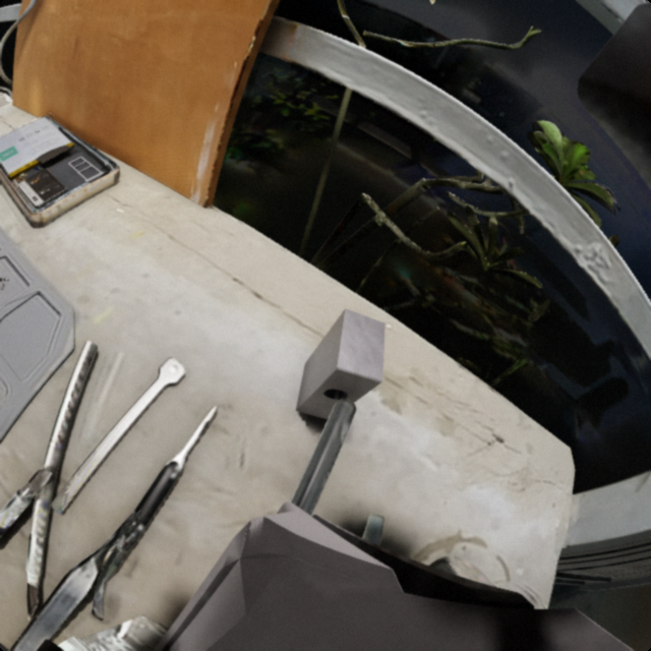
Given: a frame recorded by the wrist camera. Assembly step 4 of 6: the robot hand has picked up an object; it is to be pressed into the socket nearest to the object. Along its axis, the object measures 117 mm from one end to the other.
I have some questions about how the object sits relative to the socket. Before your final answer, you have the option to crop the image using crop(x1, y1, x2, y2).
crop(290, 370, 400, 480)
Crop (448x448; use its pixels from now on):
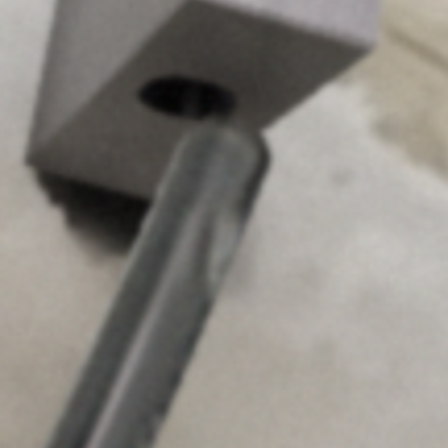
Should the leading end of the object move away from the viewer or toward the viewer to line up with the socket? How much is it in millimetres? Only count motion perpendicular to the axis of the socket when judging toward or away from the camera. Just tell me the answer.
away, 4 mm
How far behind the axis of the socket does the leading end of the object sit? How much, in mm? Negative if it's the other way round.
-4
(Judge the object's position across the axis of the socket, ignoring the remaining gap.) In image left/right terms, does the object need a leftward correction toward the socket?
Yes
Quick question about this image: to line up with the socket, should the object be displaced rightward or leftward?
It should be displaced leftward.
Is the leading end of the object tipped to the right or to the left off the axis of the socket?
right
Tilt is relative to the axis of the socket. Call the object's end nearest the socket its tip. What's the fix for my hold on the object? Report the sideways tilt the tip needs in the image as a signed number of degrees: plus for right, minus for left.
-14°
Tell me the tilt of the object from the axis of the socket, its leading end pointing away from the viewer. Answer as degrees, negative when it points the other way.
1
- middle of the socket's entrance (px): x=188, y=99
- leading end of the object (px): x=235, y=129
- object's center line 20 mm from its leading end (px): x=159, y=308
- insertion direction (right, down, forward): [0.14, -0.80, 0.59]
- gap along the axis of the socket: 4 mm
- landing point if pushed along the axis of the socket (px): x=239, y=90
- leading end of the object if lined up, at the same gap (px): x=182, y=137
